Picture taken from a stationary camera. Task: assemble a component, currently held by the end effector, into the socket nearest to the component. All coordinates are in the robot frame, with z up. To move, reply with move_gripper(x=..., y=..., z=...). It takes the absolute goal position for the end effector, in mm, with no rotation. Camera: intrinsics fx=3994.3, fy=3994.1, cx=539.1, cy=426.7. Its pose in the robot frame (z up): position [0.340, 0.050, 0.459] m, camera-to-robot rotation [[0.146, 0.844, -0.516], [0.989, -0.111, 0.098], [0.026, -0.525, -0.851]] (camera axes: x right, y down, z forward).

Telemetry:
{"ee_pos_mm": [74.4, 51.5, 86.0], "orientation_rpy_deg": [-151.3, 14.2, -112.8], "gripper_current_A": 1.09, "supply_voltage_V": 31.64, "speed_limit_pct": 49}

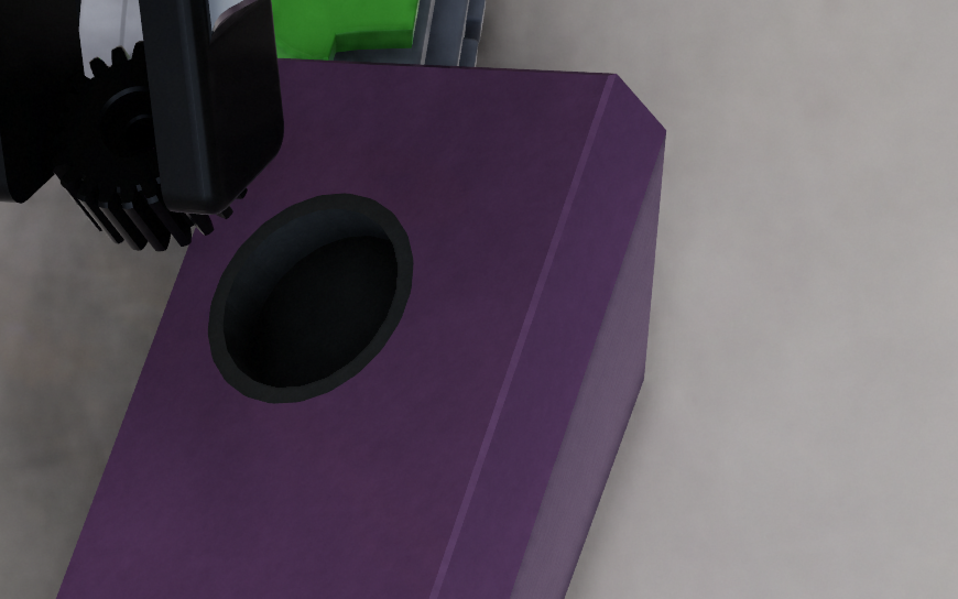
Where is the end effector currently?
[74.4, 51.5, 86.0]

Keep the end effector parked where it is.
move_gripper(x=74.4, y=51.5, z=86.0)

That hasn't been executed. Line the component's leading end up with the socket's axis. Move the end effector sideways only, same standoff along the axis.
move_gripper(x=74.2, y=51.5, z=86.0)
